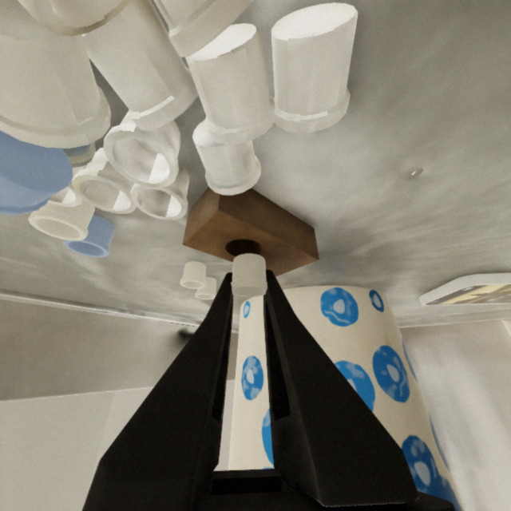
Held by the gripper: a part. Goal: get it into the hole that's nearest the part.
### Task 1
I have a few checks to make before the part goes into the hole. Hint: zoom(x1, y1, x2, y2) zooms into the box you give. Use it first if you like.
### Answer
zoom(210, 220, 310, 320)
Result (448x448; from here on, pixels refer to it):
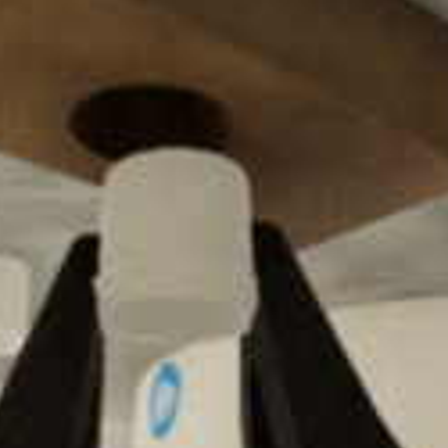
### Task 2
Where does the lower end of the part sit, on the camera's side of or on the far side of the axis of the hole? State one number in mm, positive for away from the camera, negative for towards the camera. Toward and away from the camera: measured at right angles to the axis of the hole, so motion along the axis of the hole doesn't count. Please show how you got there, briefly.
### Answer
Leading end at (176, 180), hole at (152, 128)
Gap along the axis ≈ 1.8 mm
Pushed straight in, it lands at (177, 166)
Its miss has a component of 37.4 px away from the camera
Scale that way ≈ 4.18 px/mm
Offset = 37.4 / 4.18 = 8.9 mm
So: 8.9
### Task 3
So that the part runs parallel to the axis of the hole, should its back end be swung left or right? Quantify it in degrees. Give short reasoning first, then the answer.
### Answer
Leading end at (176, 180)
10 mm back along its center line: (176, 259)
If it were straight, that would be at (175, 259)
The difference has a component of 0.9 px right
At about 8.92 px/mm, that's 0.9 / 8.92 = 0.1 mm
Its back end leans asin(0.1 / 10) = 1° that way, so its leading end points left
So: 1° left
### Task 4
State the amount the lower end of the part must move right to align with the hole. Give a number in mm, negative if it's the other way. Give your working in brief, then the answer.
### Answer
Leading end at (176, 180), hole at (152, 128)
Gap along the axis ≈ 1.8 mm
Pushed straight in, it lands at (177, 166)
Its miss has a component of 25.8 px right
Scale that way ≈ 8.79 px/mm
Offset = 25.8 / 8.79 = 2.9 mm
So: -2.9
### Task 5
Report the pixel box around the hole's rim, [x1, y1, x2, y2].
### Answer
[69, 83, 234, 166]
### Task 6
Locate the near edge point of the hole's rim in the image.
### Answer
(152, 83)
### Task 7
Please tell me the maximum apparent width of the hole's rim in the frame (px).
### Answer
165
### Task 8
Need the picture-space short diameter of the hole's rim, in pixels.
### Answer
82
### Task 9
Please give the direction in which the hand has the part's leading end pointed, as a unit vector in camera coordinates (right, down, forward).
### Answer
[-0.01, -0.88, 0.47]
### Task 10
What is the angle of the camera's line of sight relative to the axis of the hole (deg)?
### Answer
60
